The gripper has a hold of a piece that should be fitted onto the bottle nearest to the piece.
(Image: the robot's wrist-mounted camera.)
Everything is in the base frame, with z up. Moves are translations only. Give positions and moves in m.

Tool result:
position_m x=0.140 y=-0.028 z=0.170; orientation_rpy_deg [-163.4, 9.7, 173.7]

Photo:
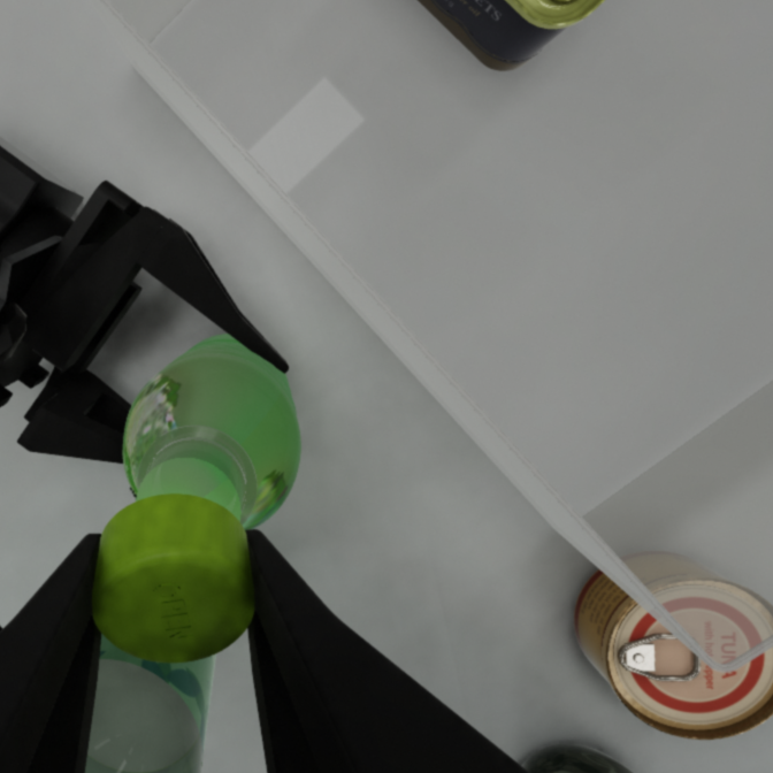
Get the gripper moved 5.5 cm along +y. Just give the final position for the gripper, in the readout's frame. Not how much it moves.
x=0.140 y=0.027 z=0.170
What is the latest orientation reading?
[-163.4, 9.7, 173.7]
